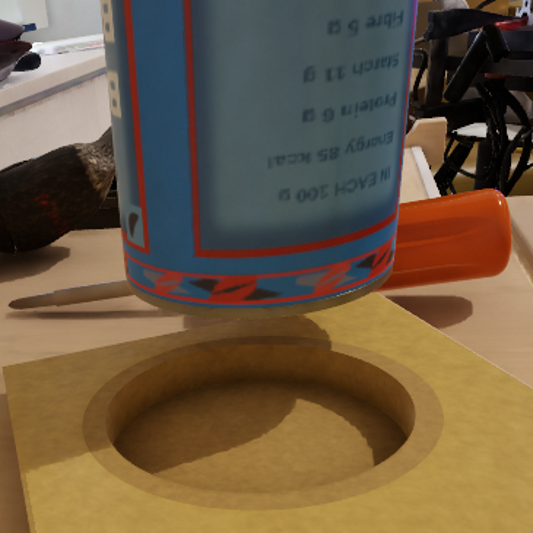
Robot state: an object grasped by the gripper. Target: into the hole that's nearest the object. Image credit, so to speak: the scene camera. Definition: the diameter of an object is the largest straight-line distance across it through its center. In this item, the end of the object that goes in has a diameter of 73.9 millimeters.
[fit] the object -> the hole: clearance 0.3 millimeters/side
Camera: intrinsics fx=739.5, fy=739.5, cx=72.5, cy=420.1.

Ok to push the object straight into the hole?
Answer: No. Shift the object 1.5 mm left and 44.9 mm to the near side. Then push it straight in.
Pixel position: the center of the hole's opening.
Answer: x=252, y=406
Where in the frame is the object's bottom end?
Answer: x=254, y=268
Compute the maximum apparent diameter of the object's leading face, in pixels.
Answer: 266 px
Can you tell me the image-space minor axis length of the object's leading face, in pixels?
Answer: 89 px
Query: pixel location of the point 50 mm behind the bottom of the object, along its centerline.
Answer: x=253, y=80
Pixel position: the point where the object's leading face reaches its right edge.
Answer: x=390, y=261
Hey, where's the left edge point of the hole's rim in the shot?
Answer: x=106, y=410
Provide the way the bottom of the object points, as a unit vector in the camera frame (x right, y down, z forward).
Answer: [0.13, 0.86, 0.50]
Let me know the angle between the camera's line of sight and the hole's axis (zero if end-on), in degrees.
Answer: 61°
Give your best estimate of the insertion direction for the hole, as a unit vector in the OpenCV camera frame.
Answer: [0.14, 0.86, 0.48]
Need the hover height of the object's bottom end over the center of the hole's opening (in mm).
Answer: 20.3 mm
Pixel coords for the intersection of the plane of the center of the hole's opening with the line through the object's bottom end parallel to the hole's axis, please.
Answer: x=255, y=333
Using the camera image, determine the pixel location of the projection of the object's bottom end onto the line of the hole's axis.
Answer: x=250, y=331
